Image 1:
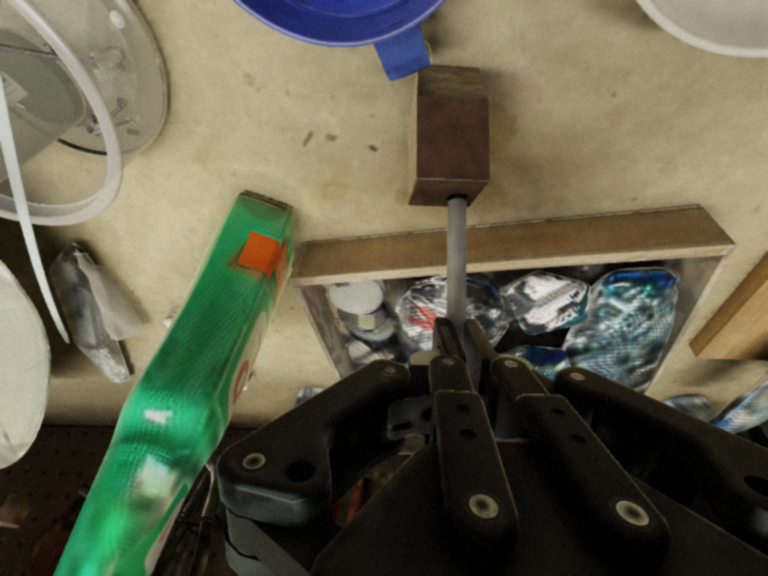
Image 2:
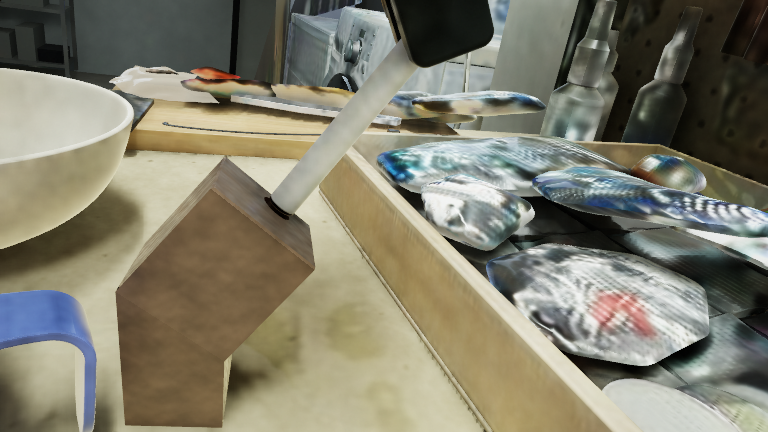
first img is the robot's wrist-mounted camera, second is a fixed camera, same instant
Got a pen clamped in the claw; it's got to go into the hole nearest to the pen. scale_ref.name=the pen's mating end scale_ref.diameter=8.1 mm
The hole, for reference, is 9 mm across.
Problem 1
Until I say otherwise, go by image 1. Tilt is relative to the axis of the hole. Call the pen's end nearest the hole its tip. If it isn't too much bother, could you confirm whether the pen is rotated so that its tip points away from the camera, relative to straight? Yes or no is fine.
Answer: Yes
